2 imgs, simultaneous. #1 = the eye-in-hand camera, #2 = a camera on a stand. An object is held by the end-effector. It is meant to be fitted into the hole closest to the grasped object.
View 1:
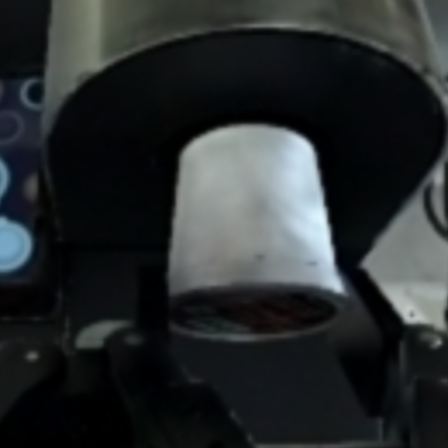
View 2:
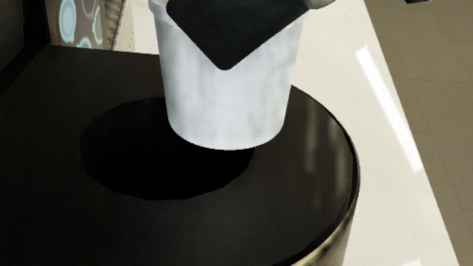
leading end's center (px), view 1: [246, 154]
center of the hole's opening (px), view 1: [245, 162]
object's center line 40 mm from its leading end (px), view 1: [252, 296]
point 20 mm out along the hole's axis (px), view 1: [250, 223]
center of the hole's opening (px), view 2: [167, 142]
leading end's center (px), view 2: [225, 121]
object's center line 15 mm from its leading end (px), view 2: [226, 79]
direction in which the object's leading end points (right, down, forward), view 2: [-0.03, 0.84, 0.55]
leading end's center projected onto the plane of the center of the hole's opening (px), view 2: [224, 141]
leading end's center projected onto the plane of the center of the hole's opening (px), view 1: [244, 130]
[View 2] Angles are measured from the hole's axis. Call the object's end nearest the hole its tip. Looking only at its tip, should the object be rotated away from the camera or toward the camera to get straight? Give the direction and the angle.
Away from the camera, 2°
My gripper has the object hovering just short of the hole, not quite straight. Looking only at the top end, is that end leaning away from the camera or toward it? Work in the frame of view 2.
Away from the camera.
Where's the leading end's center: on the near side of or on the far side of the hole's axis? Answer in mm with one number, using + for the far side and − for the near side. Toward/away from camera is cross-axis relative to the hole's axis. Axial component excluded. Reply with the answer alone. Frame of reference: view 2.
0.7
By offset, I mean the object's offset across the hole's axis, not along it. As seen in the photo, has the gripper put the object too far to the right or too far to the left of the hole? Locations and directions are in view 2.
It has put it too far to the right.
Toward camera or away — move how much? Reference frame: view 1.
18.4 mm away from the camera.
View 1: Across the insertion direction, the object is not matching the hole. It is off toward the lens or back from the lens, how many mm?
Toward the lens, 18.4 mm.
